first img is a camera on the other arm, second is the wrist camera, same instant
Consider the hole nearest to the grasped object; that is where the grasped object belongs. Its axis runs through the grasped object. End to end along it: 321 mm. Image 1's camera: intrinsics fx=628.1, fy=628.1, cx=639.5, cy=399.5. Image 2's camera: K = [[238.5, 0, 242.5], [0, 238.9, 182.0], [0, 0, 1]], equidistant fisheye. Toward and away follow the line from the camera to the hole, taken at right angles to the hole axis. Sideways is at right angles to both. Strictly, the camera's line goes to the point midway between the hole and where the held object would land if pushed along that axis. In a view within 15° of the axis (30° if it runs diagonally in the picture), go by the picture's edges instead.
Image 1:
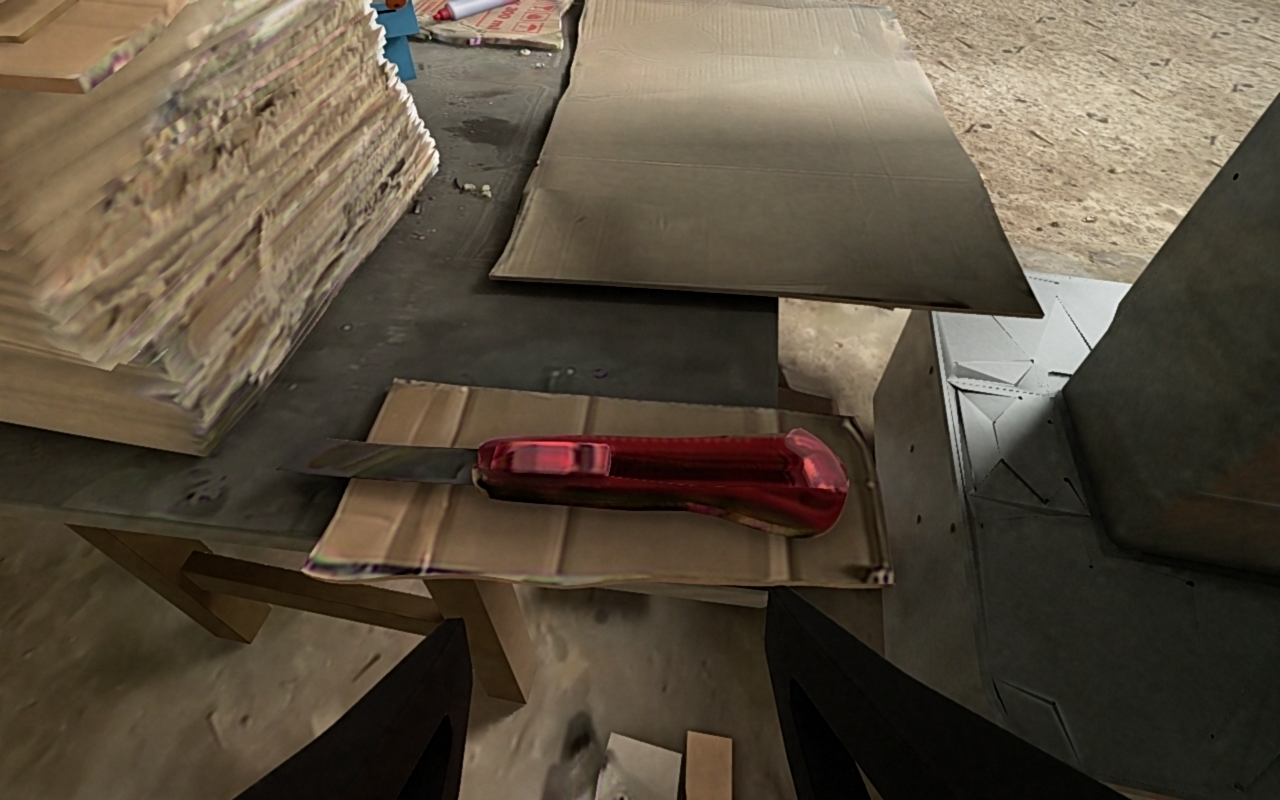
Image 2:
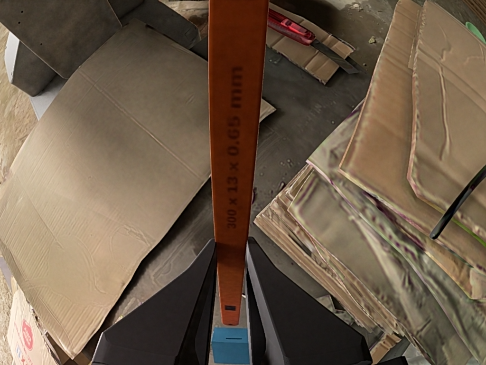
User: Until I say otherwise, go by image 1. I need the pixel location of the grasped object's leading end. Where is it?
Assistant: (396, 9)
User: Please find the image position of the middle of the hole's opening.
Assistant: (385, 11)
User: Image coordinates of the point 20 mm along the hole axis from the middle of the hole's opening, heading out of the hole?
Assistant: (393, 10)
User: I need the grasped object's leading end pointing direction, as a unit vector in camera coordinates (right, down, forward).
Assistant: [-0.37, 0.04, 0.93]
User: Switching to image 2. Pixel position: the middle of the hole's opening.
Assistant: (234, 338)
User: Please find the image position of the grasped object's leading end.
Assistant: (230, 325)
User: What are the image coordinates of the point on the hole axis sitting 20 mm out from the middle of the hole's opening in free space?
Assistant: (233, 324)
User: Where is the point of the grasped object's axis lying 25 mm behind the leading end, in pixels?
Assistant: (230, 317)
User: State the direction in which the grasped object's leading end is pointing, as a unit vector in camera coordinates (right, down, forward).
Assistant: [-0.05, 0.77, 0.64]
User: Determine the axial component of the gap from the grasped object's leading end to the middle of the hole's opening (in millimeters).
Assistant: 18.3 mm
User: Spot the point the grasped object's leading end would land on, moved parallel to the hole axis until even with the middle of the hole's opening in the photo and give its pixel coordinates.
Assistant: (231, 339)
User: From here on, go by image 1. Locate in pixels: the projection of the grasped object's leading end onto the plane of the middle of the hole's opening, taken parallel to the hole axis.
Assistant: (388, 10)
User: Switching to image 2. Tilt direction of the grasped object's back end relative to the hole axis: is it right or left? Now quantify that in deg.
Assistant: right, 1 deg
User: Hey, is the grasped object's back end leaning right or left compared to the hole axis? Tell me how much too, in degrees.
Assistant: right, 1 deg
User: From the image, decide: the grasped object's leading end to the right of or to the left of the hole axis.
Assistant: left
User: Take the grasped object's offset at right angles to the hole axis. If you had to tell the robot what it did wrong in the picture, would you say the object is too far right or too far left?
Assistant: I'd say it's too far left.
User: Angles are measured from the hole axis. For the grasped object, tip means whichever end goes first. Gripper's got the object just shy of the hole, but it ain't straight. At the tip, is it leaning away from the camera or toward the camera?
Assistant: Away
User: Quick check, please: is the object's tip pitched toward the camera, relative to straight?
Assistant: No
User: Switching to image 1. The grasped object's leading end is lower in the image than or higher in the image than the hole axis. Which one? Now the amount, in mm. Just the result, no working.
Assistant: higher, 0.5 mm
